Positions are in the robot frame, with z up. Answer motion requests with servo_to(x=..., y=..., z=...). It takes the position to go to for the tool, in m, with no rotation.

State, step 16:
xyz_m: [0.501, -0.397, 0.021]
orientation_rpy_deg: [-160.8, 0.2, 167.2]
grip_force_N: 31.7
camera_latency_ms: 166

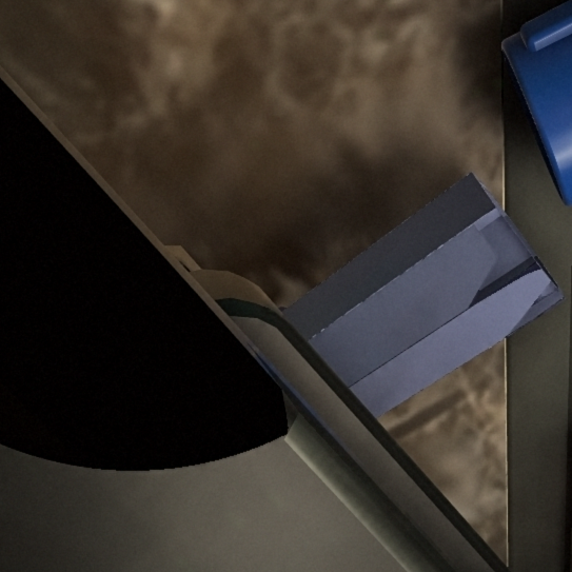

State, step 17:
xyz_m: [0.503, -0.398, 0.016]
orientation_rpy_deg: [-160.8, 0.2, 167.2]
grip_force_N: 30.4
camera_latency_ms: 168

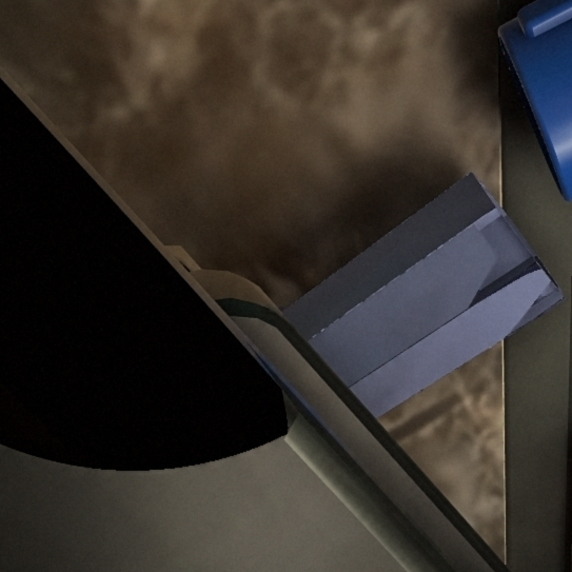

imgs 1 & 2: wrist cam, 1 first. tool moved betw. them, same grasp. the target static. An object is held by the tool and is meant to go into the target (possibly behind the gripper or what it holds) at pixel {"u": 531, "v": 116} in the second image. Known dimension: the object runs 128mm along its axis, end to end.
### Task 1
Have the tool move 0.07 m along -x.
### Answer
servo_to(x=0.433, y=-0.398, z=0.016)

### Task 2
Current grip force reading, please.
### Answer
30.4 N

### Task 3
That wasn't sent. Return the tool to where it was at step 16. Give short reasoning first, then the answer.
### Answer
Now at [0.503, -0.398, 0.016]
Move by [-0.002, 0.001, 0.005]
x: 0.503 - 0.002 = 0.501
y: -0.398 + 0.001 = -0.397
z: 0.016 + 0.005 = 0.021
=> servo_to(x=0.501, y=-0.397, z=0.021)
